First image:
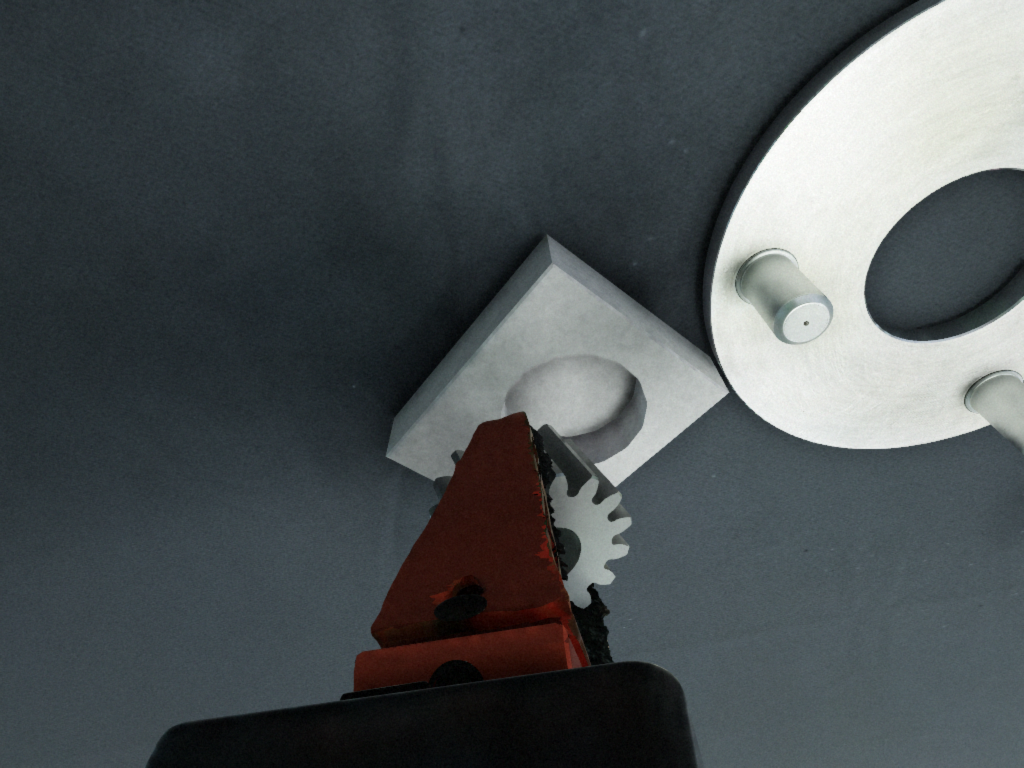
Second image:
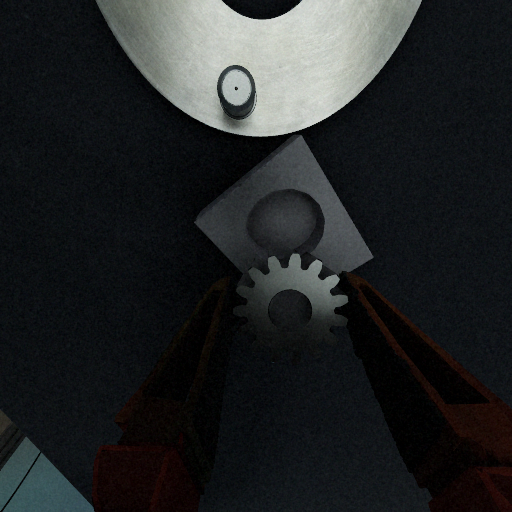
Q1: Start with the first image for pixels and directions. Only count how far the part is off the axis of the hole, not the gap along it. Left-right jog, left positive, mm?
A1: -19.9 mm

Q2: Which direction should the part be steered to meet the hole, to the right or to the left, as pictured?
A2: It should be steered to the right.

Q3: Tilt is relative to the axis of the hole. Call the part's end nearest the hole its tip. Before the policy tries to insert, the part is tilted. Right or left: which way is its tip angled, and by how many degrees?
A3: Left, 20.1 degrees

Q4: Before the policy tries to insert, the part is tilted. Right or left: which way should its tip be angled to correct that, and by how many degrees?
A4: Right, 20.1 degrees

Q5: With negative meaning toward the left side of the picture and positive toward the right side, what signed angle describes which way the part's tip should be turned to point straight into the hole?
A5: +20.1°

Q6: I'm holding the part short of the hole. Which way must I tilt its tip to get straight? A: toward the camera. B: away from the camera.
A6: A

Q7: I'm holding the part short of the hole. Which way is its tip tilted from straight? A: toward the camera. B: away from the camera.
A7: B

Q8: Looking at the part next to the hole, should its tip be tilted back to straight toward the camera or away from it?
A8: Its tip should be tilted back toward the camera.
